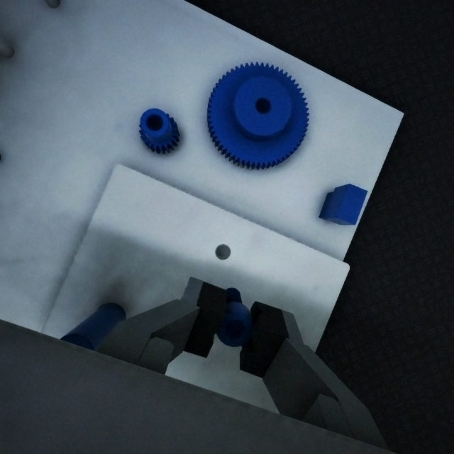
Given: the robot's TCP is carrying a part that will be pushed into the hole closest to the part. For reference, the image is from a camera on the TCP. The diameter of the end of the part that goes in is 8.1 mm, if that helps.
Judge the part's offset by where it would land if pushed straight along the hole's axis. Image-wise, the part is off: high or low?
Low
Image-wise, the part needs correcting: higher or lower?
Higher
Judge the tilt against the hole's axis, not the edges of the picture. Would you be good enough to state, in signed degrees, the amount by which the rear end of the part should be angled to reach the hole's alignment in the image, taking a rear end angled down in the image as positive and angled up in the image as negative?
-5.8°
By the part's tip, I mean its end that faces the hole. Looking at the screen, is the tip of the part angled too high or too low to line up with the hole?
Too high
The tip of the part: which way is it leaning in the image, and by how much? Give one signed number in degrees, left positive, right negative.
-3.6°
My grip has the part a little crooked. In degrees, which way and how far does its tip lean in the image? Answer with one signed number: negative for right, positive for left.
-3.6°
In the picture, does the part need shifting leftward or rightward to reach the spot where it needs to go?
It needs shifting leftward.
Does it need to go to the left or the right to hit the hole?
left
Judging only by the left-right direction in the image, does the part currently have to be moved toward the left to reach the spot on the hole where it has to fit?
Yes
